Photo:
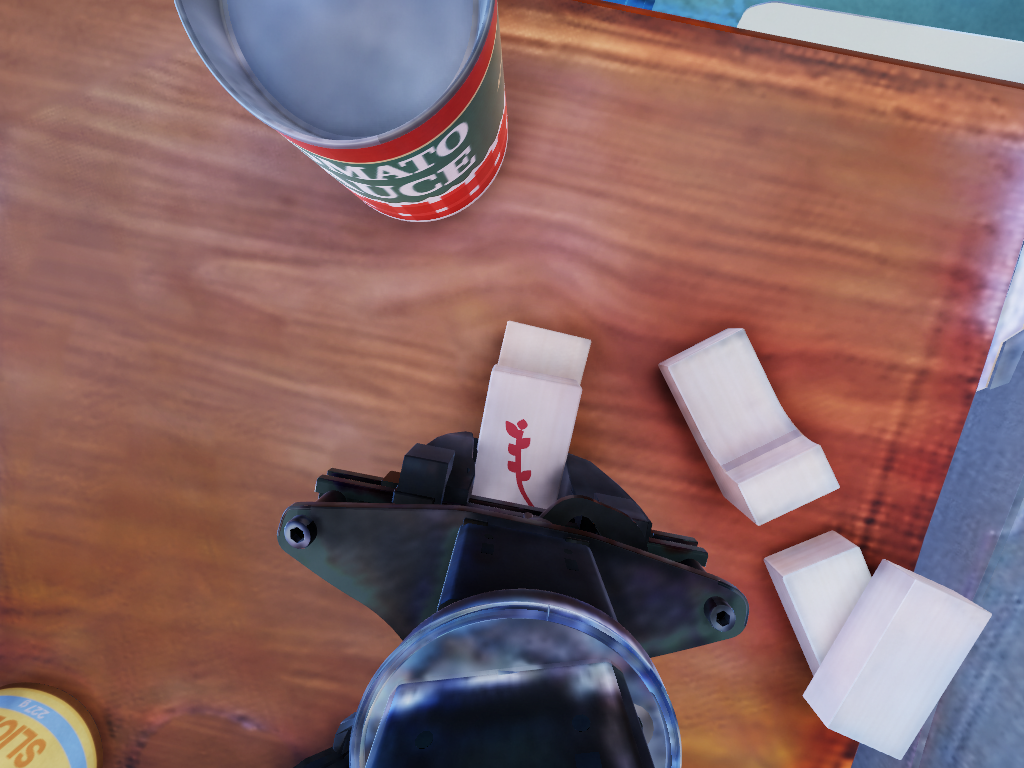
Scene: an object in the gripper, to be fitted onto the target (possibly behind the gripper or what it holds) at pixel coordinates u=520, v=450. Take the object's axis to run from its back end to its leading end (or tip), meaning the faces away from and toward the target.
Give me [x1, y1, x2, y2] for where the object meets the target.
[290, 190, 690, 590]
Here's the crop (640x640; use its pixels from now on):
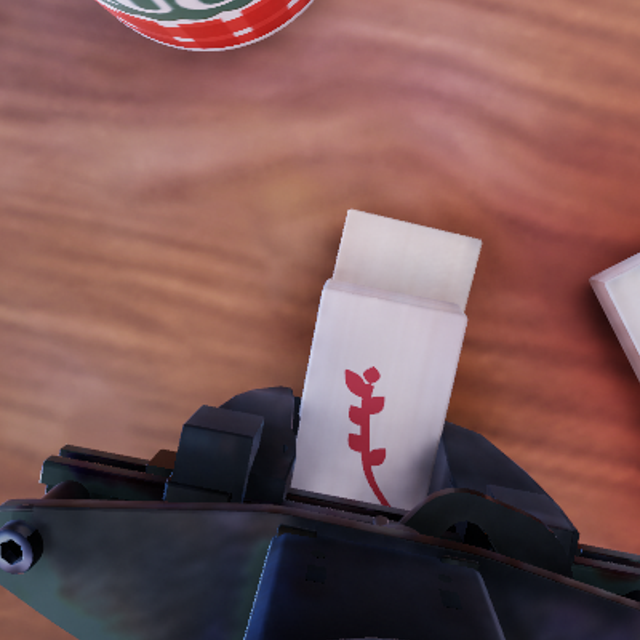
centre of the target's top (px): (368, 416)
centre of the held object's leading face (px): (366, 422)
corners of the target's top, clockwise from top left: (347, 206), (484, 239), (388, 613), (260, 582)
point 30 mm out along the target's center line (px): (366, 458)
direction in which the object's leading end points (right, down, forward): [0.02, -0.18, 0.98]
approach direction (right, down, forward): [0.03, -0.12, 0.99]
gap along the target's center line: 4 mm
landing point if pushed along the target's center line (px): (366, 417)

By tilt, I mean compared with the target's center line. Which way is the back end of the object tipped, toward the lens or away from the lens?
Away from the lens

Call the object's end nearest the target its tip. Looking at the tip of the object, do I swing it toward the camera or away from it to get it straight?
Away

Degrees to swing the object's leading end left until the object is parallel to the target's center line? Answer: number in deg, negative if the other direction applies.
-1

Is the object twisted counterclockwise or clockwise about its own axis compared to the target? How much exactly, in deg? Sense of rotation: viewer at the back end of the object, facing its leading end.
counterclockwise, 2°

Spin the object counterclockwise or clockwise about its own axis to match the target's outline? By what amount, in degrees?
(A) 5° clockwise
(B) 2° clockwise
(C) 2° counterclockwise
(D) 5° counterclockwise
B
